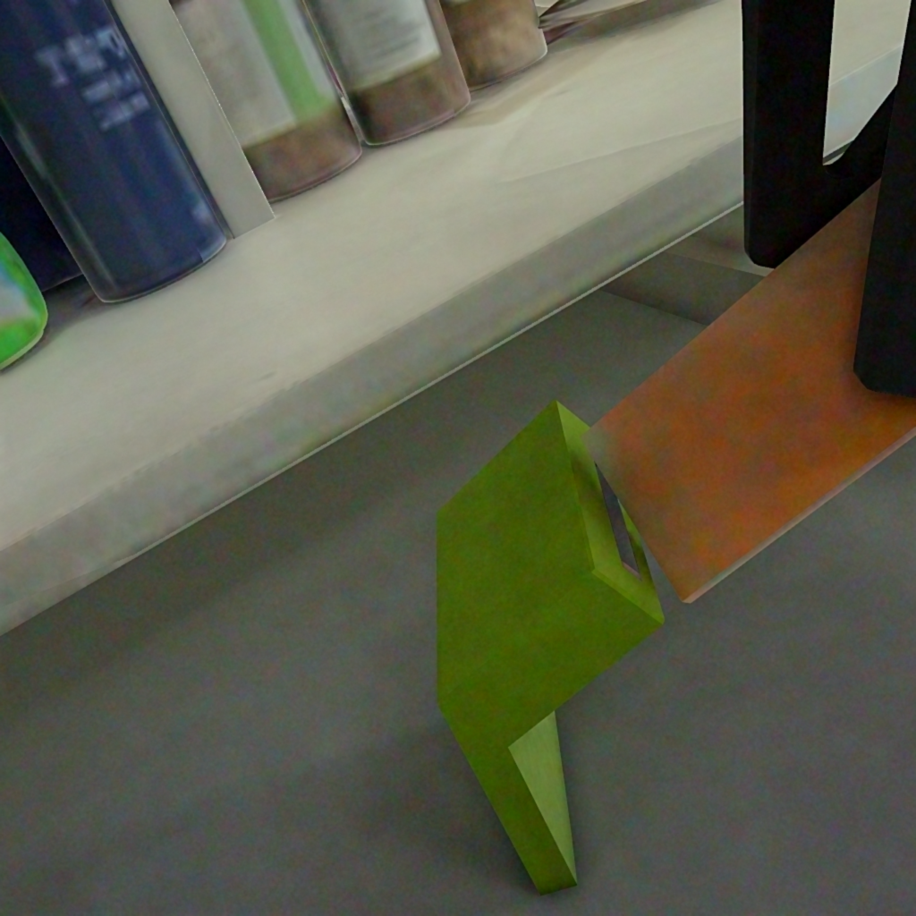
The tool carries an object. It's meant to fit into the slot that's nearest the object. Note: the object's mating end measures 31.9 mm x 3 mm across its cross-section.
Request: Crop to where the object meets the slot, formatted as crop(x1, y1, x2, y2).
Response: crop(386, 250, 916, 780)
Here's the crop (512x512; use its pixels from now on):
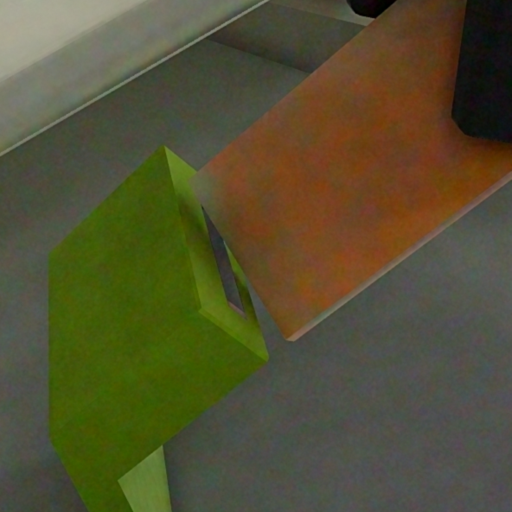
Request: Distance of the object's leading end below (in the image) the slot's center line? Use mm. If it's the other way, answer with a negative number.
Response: 3.4
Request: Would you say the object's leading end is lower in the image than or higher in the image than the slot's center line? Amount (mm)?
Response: 3.4 mm lower
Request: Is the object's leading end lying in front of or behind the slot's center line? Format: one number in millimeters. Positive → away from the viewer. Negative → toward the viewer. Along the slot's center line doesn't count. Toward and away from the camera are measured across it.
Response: -3.9
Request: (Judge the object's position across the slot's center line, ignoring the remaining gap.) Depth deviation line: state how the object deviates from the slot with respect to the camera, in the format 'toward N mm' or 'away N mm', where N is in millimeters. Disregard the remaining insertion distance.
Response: toward 3.9 mm
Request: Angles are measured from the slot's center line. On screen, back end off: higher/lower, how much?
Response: Lower, 2°
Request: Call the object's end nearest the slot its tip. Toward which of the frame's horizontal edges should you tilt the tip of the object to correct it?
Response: Toward the bottom edge
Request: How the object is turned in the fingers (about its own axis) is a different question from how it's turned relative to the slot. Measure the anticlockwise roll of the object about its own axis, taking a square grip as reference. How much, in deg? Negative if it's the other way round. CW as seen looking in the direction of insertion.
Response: 27
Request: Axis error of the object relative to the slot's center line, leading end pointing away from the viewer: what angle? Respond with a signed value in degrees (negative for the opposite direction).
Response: 0
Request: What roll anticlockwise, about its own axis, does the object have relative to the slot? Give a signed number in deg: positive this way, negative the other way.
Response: 34
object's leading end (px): (236, 258)
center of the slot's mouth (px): (218, 246)
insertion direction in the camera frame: [-0.66, 0.65, 0.38]
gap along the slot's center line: 2.1 mm
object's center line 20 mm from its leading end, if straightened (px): (332, 176)
